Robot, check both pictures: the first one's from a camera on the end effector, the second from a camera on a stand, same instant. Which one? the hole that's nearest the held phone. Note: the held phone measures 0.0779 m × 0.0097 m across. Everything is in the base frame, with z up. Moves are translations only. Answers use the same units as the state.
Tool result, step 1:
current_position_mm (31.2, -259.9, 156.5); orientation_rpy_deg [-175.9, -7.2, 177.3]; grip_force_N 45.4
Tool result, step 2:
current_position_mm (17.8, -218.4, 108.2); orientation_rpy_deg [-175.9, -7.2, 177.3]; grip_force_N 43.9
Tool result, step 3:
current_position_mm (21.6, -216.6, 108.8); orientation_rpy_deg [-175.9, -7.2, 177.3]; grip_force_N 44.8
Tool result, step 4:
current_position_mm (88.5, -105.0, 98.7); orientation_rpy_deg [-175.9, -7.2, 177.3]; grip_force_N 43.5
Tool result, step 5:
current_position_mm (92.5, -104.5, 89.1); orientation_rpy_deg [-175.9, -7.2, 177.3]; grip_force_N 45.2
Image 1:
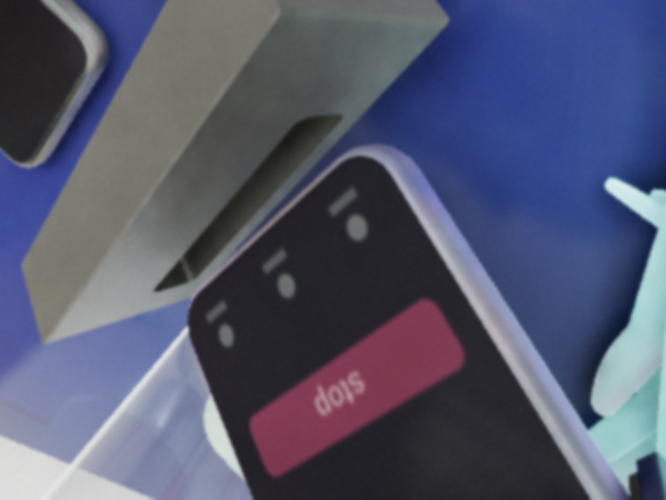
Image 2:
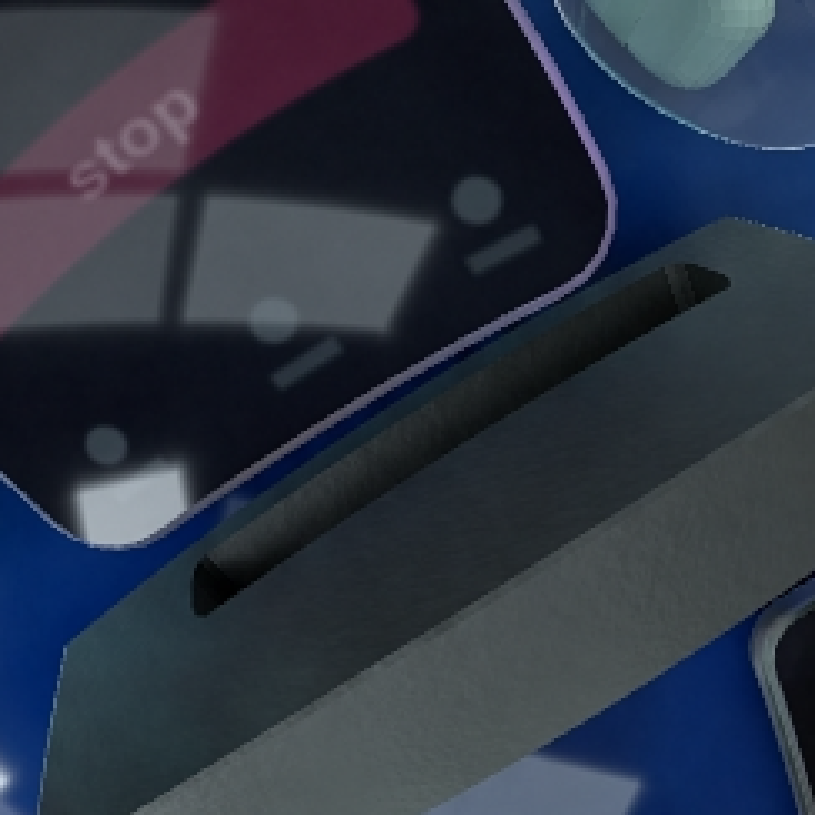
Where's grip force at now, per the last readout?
45.2 N

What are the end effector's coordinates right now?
(92.5, -104.5, 89.1)

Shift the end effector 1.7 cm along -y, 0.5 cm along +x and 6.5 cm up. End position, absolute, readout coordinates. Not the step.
(97.5, -121.5, 154.1)

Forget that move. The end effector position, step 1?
(31.2, -259.9, 156.5)
